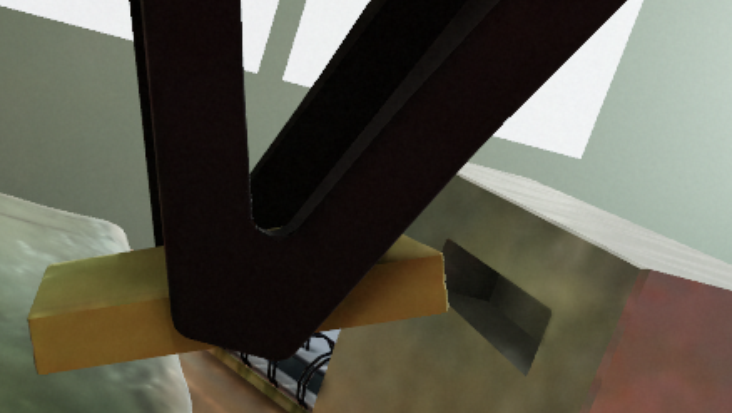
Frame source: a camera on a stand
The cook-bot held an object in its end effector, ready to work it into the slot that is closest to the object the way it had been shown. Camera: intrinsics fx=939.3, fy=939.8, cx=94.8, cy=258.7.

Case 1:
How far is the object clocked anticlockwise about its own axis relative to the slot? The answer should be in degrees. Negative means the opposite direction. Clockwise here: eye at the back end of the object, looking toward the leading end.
5

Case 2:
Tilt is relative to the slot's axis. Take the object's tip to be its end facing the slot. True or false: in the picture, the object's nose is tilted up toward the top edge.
True

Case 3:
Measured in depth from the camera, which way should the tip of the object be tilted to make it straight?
Away from the camera

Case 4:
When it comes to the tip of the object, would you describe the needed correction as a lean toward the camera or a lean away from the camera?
Away

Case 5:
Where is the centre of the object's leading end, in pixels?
x=401, y=254

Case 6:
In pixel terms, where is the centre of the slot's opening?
x=481, y=296

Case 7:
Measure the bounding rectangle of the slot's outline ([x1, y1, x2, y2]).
[429, 235, 553, 377]

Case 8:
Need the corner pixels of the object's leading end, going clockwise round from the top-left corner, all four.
x=362, y=211, x=447, y=250, x=453, y=312, x=367, y=258

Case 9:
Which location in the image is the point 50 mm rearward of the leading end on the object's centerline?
x=46, y=309

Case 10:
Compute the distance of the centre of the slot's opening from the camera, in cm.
14.2 cm

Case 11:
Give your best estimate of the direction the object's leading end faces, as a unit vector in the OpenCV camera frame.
[0.99, -0.15, -0.03]

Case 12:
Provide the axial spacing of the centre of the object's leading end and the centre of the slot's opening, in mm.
12.6 mm

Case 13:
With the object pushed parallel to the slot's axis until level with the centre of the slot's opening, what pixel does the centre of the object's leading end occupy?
x=488, y=277
